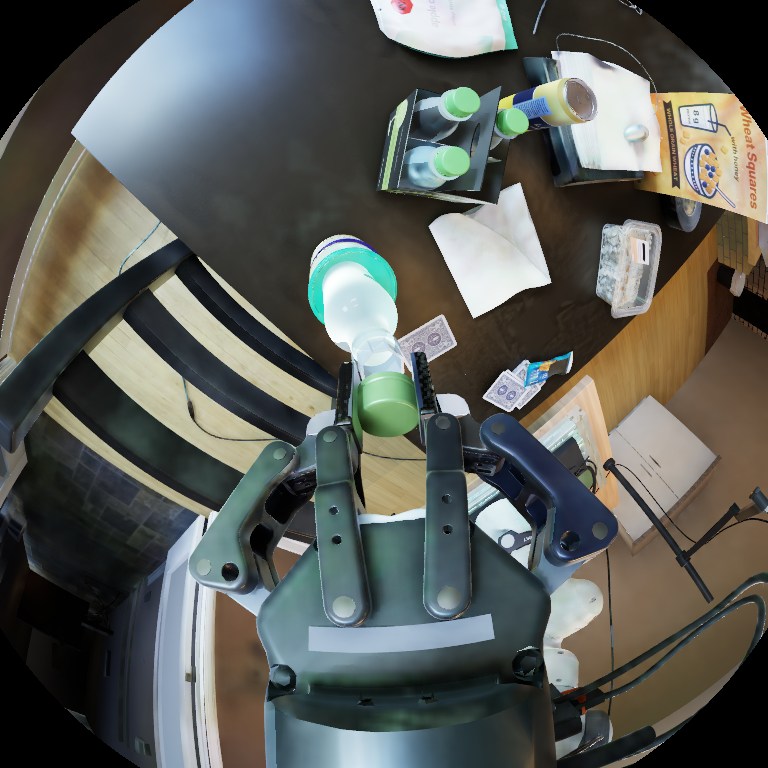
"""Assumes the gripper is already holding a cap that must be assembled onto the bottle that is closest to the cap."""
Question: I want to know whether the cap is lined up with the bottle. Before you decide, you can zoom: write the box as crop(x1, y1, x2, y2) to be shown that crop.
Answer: crop(330, 330, 440, 440)
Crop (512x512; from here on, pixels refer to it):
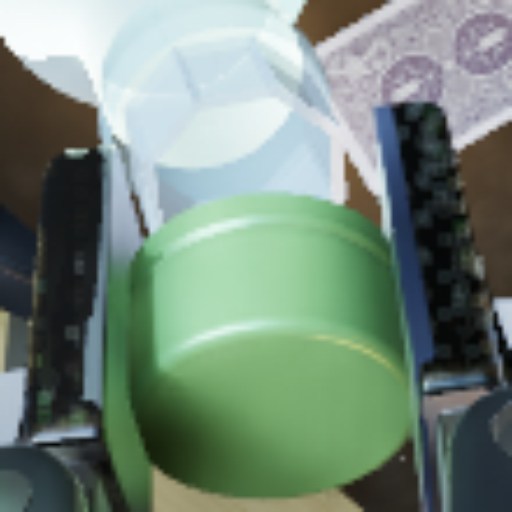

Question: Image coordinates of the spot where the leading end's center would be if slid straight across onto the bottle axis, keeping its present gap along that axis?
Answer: x=270, y=239

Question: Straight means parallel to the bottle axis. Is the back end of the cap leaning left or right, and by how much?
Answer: Left, 13°

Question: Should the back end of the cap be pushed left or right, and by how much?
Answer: Right, 13°

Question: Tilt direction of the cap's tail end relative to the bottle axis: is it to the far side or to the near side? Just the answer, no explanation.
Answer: far side

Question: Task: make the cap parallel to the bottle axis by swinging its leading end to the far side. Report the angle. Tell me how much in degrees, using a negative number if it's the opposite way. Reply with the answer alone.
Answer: 10

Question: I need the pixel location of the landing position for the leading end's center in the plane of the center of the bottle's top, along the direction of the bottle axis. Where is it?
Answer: x=240, y=230

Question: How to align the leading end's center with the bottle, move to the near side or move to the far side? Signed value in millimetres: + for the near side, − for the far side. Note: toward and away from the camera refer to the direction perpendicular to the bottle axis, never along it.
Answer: 5.4

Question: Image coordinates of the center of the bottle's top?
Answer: x=245, y=181

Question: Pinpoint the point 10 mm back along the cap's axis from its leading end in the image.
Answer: x=270, y=371

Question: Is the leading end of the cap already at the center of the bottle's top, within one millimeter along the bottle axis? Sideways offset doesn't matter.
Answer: no

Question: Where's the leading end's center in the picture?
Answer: x=264, y=290

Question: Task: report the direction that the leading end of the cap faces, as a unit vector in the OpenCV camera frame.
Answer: [-0.04, -0.73, 0.68]

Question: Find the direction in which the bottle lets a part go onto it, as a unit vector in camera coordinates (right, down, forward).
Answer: [-0.21, -0.53, 0.82]
